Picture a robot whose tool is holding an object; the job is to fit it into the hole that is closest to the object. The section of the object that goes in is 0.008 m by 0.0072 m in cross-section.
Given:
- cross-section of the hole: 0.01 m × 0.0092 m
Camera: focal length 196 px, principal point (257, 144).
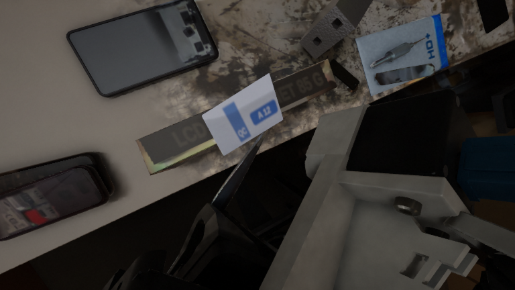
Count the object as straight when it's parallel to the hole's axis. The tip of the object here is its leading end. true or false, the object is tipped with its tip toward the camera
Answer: true
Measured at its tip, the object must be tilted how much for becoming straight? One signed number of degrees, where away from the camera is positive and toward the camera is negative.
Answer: +4°
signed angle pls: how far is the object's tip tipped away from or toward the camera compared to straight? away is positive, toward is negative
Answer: -4°
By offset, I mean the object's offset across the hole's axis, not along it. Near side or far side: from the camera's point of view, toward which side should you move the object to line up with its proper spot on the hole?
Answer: Near side
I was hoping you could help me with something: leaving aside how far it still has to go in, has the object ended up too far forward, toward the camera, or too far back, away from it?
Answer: back
